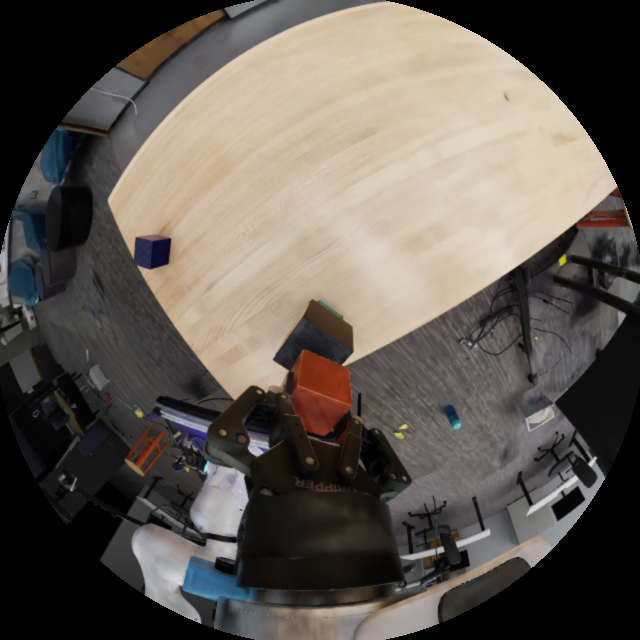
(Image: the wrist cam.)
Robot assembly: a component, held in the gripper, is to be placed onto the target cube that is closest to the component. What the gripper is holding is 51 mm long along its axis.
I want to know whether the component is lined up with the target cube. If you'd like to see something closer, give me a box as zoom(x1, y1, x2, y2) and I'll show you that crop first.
zoom(220, 280, 410, 470)
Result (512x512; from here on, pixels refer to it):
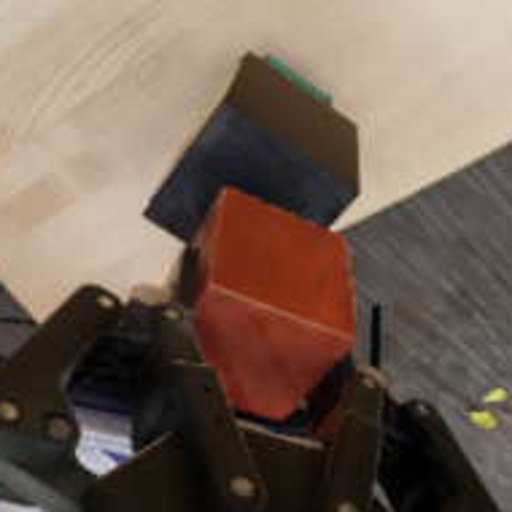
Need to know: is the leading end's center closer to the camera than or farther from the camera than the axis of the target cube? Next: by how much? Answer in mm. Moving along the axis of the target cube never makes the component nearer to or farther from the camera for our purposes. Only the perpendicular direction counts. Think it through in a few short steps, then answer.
Leading end at (257, 258), target cube at (246, 206)
Gap along the axis ≈ 25.5 mm
Pushed straight on, it lands at (265, 222)
Its miss has a component of 11.1 px farther from the camera
Scale that way ≈ 2.05 px/mm
Offset = 11.1 / 2.05 = 5.4 mm
Final answer: Farther, 5.4 mm
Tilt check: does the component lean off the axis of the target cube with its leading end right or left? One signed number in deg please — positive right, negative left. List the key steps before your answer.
Leading end at (257, 258)
50 mm back along its center line: (250, 359)
If it were straight, that would be at (236, 351)
The difference has a component of 15.8 px right
At about 3.24 px/mm, that's 15.8 / 3.24 = 4.9 mm
Its back end leans asin(4.9 / 50) = 6° that way, so its leading end points left
Final answer: -6
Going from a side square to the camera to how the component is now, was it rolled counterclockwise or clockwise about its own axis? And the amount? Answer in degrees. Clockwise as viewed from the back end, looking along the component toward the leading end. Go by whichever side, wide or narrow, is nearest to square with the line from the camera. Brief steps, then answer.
Across its leading end, its midline runs from (196, 233) to (315, 281)
Square to the camera, that would run from (191, 253) to (323, 262)
So it's rolled about 23° clockwise
Final answer: Clockwise, 23 deg
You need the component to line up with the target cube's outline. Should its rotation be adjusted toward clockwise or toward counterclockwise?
It should be adjusted toward clockwise.
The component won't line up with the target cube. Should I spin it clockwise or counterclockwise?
Spin it 8° clockwise.
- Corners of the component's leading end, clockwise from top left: (224, 183), (348, 236), (285, 320), (172, 277)
